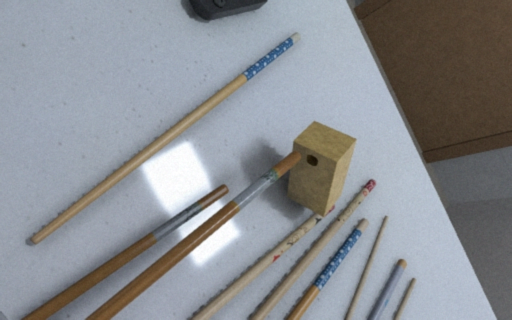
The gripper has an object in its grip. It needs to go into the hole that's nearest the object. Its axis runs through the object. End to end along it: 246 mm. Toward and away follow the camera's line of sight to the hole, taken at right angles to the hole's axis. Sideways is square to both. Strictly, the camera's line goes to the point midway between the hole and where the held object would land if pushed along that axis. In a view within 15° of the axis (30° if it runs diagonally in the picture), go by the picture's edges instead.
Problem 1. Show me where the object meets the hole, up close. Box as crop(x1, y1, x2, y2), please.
crop(230, 90, 330, 190)
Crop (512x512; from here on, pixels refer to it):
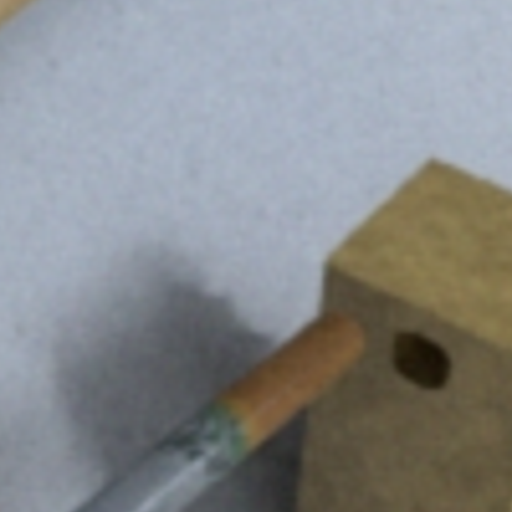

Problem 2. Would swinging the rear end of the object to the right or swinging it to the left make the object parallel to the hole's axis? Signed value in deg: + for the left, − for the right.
-4

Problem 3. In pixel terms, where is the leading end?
(343, 333)

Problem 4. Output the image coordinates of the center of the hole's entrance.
(420, 360)

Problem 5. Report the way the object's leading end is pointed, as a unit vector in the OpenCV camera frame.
[0.66, -0.49, 0.57]

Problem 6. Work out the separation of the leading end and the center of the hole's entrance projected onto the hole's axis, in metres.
0.0067

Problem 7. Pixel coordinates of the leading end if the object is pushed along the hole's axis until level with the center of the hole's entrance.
(372, 303)

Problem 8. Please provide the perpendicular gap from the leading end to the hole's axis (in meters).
0.0093
